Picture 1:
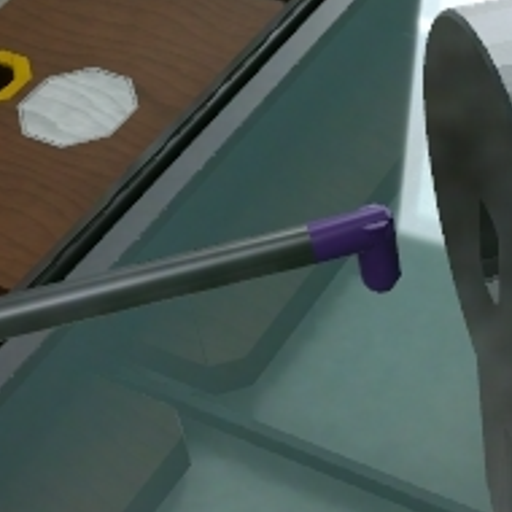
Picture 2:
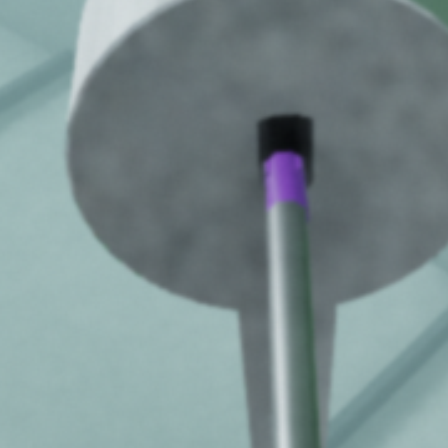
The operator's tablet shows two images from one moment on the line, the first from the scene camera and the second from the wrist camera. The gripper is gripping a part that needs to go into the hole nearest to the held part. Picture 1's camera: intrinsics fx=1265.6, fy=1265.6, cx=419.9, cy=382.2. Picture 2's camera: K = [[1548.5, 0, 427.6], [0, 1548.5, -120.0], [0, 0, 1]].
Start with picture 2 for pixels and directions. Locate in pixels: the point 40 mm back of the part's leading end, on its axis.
[297, 415]

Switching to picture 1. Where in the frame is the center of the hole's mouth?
[489, 254]

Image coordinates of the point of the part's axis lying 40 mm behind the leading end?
[80, 322]

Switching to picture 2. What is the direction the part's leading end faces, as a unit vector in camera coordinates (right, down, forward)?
[-0.11, -0.49, 0.86]

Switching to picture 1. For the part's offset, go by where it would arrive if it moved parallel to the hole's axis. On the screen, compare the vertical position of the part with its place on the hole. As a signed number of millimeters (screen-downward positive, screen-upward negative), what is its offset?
-4 mm

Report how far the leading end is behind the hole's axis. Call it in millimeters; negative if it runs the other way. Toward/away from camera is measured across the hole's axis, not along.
-4

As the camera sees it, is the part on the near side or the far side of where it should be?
the near side

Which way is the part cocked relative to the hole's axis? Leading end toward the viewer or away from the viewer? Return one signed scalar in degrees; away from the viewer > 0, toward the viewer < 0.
-0.8

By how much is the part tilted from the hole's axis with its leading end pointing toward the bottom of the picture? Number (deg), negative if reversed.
0.1

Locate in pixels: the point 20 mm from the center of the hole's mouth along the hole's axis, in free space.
[340, 291]

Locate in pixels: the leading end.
[396, 245]

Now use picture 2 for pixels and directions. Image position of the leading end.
[287, 182]

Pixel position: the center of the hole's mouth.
[285, 156]

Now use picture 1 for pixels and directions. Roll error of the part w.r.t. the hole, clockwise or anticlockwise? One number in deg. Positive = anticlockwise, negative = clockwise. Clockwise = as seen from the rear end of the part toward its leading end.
5.3

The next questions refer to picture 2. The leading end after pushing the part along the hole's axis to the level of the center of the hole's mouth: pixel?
[283, 126]

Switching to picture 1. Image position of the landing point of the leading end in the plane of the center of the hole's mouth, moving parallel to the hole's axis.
[488, 223]

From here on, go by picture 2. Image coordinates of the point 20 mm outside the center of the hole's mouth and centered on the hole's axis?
[291, 252]
